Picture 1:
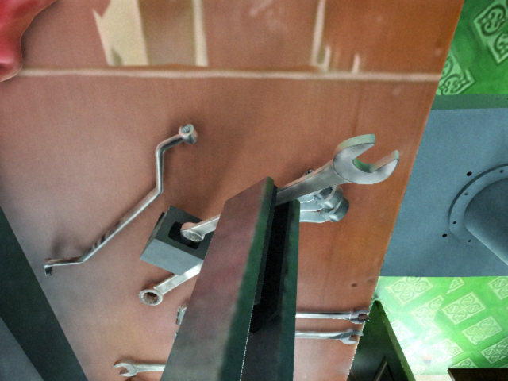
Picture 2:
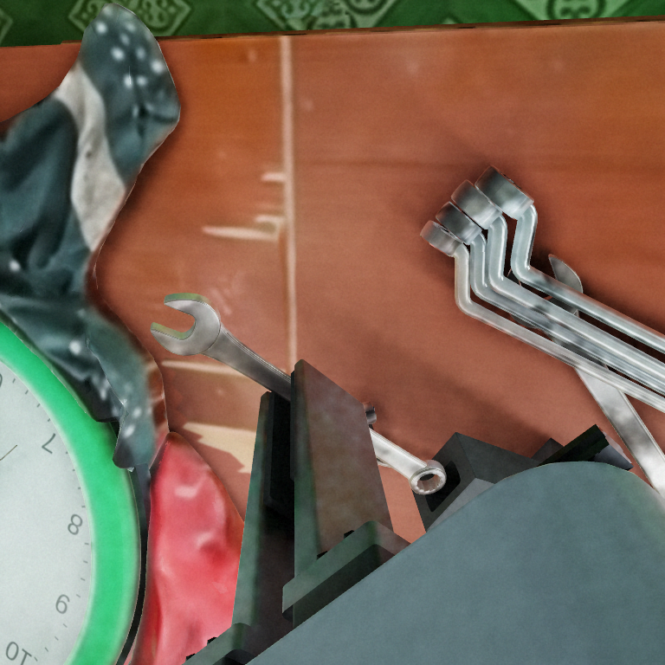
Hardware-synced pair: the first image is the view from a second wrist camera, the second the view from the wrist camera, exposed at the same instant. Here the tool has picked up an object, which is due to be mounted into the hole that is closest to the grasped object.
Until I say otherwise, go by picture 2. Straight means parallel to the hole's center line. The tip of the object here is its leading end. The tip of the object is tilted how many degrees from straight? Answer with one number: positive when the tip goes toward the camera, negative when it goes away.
-7°
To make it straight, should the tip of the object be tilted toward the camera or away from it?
The tip should be tilted 7° toward the camera.
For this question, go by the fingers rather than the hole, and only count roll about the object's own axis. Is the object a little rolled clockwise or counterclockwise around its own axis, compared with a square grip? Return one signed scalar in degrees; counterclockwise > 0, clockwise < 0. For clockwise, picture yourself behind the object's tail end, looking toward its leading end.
1
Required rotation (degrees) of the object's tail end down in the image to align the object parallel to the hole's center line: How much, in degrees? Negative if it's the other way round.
11
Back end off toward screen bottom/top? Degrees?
Toward screen top, 11°
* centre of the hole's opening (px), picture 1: (185, 235)
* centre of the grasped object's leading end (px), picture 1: (186, 234)
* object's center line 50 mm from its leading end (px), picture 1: (235, 214)
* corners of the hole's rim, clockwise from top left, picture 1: (174, 220), (203, 234), (197, 250), (166, 236)
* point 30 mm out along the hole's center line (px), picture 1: (201, 220)
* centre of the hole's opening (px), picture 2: (441, 486)
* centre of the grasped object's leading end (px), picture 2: (439, 484)
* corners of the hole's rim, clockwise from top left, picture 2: (452, 458), (461, 480), (431, 514), (423, 491)
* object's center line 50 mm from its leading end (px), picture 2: (350, 429)
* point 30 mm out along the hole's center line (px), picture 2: (380, 467)
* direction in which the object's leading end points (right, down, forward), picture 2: [0.72, 0.52, 0.46]
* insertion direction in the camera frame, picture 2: [0.85, 0.34, 0.40]
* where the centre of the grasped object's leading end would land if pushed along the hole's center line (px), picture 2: (441, 485)
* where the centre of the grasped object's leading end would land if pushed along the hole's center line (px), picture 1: (186, 235)
